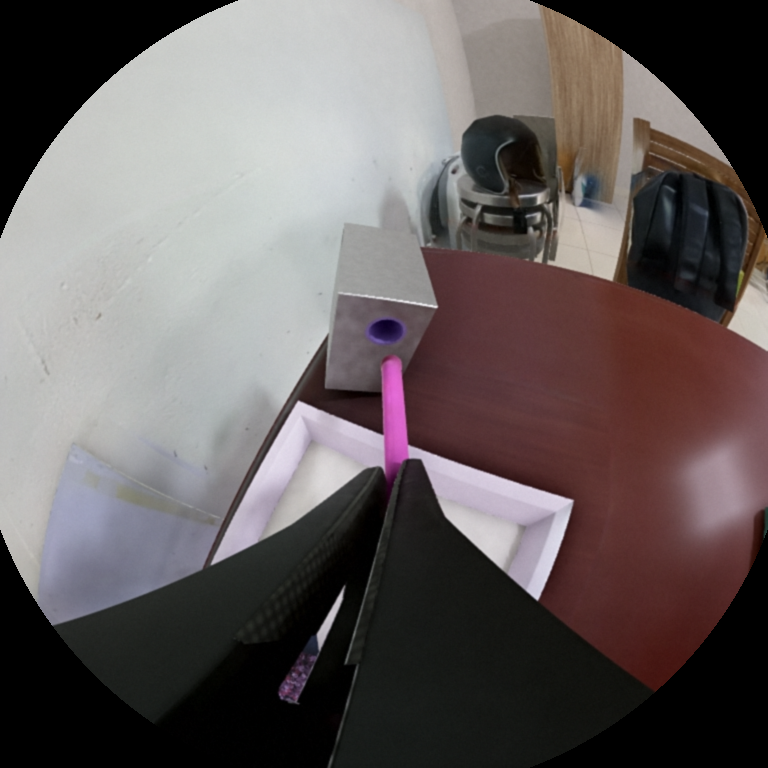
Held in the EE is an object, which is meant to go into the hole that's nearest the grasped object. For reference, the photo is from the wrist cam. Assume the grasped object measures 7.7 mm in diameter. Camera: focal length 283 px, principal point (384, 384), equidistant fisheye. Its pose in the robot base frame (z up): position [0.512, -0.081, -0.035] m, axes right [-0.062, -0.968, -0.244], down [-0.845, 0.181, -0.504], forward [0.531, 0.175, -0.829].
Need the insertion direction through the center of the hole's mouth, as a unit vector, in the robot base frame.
[1.00, 0.00, 0.00]
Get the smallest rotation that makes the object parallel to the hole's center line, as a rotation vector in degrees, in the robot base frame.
[0, -8, 0]
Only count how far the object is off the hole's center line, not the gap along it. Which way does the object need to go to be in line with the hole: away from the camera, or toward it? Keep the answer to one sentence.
It needs to go toward the camera.
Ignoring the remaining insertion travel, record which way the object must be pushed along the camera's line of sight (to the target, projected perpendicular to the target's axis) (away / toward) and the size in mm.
Toward, 5.1 mm
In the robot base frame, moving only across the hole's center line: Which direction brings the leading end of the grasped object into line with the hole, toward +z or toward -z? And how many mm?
+z, 5.2 mm
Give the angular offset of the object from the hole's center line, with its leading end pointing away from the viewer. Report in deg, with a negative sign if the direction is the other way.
8
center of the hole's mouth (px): (386, 331)
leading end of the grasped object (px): (390, 360)
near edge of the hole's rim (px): (384, 319)
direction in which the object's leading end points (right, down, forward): [-0.03, -0.77, 0.64]
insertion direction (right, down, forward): [-0.06, -0.84, 0.53]
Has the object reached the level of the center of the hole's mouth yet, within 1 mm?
no
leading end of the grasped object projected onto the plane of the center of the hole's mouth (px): (388, 340)
